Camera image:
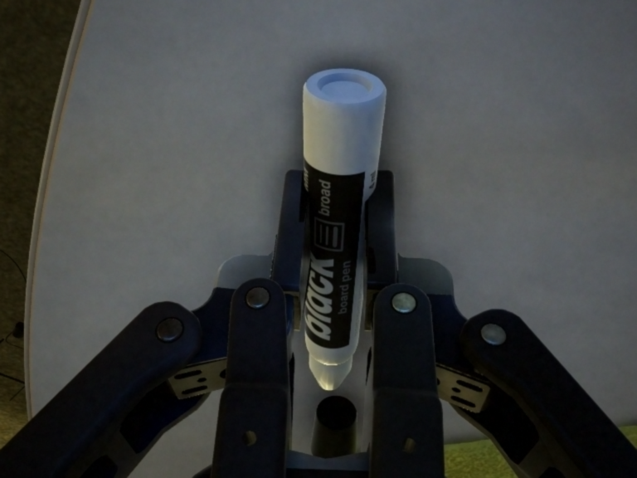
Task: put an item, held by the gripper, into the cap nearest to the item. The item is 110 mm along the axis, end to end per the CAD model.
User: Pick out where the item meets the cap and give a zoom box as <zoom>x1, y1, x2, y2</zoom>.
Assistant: <zoom>240, 278, 440, 478</zoom>
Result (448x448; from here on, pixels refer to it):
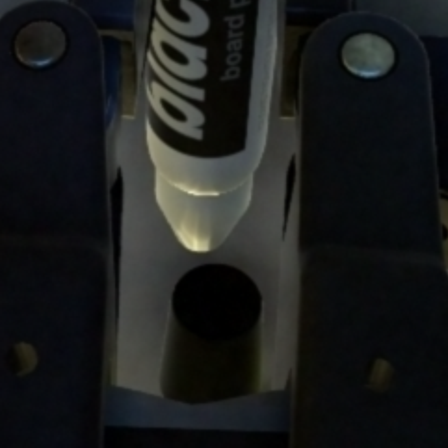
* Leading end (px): (201, 229)
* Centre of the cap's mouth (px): (216, 301)
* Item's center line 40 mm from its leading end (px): (210, 53)
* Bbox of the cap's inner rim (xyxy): [172, 264, 261, 341]
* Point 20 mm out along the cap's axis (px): (223, 225)
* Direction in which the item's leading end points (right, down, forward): [-0.02, 0.76, 0.65]
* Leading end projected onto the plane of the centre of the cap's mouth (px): (196, 302)
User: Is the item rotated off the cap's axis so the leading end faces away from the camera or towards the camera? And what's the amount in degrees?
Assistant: Away, 2°
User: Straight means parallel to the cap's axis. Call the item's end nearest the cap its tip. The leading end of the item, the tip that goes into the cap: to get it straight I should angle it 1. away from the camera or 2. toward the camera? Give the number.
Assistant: 2
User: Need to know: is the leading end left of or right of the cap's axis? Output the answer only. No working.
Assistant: Left
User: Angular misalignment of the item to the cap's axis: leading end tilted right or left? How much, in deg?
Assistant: Right, 1°
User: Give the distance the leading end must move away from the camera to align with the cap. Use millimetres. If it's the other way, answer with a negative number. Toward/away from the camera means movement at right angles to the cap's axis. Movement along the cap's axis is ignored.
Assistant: 0.5
